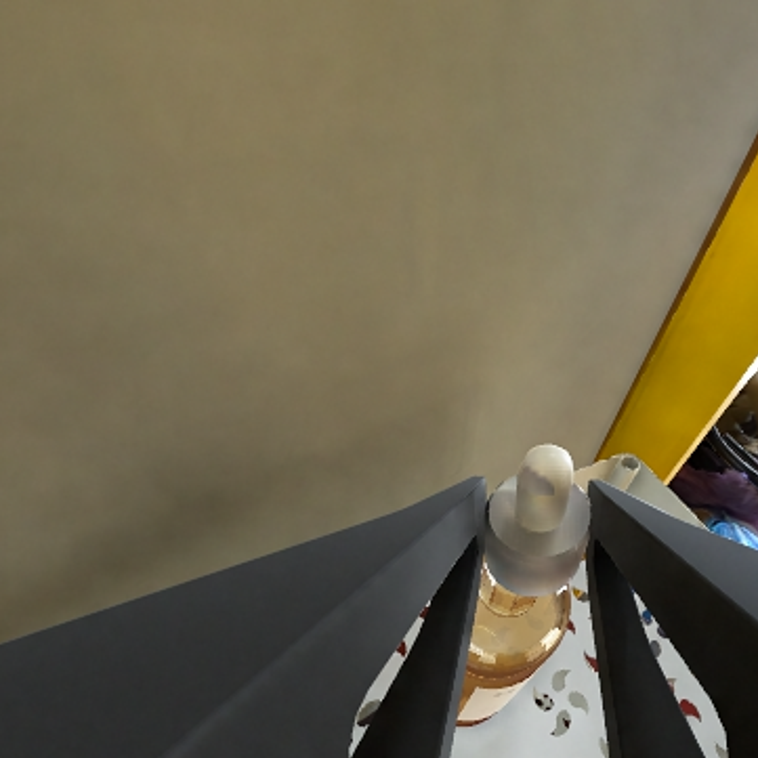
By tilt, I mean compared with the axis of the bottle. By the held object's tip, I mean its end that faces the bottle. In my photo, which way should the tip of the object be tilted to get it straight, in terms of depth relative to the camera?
Toward the camera
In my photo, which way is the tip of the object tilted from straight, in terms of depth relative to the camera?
Away from the camera
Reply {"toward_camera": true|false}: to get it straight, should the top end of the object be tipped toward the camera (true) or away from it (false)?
{"toward_camera": false}
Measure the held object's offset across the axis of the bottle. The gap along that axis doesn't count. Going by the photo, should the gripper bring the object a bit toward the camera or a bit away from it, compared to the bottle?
A bit away from the camera, 6 mm.
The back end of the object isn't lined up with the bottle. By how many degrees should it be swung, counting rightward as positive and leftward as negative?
+10°
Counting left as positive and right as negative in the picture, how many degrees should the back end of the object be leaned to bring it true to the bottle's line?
-10°
